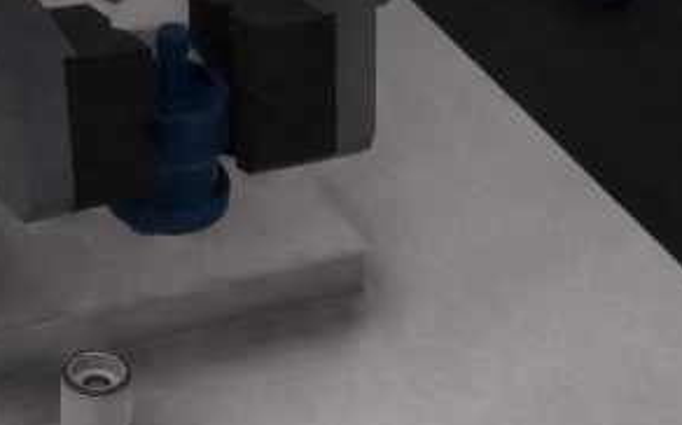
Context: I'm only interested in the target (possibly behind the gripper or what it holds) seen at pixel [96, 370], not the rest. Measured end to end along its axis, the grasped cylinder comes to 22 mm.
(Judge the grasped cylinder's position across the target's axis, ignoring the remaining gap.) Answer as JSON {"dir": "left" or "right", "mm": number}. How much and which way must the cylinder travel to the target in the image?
{"dir": "left", "mm": 7.5}
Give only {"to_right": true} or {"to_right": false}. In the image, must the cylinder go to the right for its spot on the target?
{"to_right": false}
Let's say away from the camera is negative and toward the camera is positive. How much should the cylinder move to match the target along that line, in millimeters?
+6.3 mm
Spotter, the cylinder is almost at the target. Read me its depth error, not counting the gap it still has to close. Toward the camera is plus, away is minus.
-6.3 mm
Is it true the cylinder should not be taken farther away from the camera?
Yes
